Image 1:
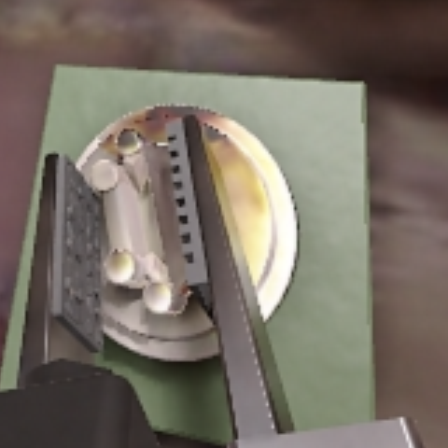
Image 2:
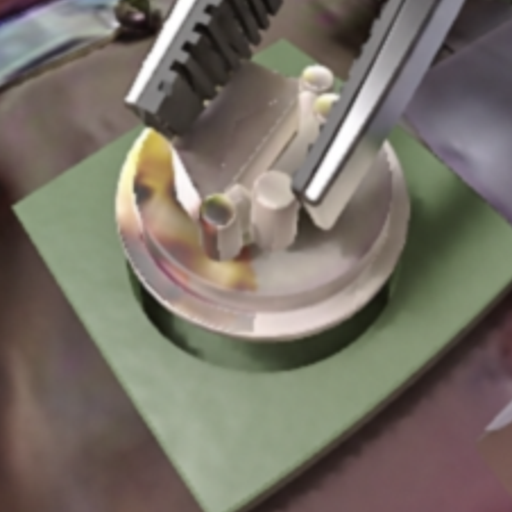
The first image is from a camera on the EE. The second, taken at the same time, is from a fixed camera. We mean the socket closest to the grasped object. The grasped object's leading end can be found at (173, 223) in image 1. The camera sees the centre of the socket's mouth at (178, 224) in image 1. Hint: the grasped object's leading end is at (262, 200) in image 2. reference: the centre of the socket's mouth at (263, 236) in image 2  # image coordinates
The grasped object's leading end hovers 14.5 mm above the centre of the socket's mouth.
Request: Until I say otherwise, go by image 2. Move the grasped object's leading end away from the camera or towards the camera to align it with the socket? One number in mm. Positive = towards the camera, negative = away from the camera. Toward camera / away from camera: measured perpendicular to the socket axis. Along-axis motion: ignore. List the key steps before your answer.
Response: Leading end at (262, 200), socket at (263, 236)
Gap along the axis ≈ 14.5 mm
Pushed straight in, it lands at (264, 233)
Its miss has a component of 3.0 px away from the camera
Scale that way ≈ 3.44 px/mm
Offset = 3.0 / 3.44 = 0.9 mm
Answer: +0.9
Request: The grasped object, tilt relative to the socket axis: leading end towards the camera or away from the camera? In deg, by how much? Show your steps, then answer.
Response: Leading end at (262, 200)
20 mm back along its center line: (263, 150)
If it were straight, that would be at (258, 144)
The difference has a component of 6.0 px towards the camera
At about 3.83 px/mm, that's 6.0 / 3.83 = 1.6 mm
Its rear end leans asin(1.6 / 20) = 5° that way, so its leading end points away from the camera
Answer: away, 5 degrees
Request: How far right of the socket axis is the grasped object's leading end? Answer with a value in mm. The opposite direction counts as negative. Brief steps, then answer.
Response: Leading end at (262, 200), socket at (263, 236)
Gap along the axis ≈ 14.5 mm
Pushed straight in, it lands at (264, 233)
Its miss has a component of 2.1 px right
Scale that way ≈ 3.95 px/mm
Offset = 2.1 / 3.95 = 0.5 mm
Answer: +0.5
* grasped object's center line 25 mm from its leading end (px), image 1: (149, 212)
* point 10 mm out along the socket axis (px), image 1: (174, 221)
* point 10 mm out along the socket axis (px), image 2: (261, 214)
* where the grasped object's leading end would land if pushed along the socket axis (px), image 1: (179, 227)
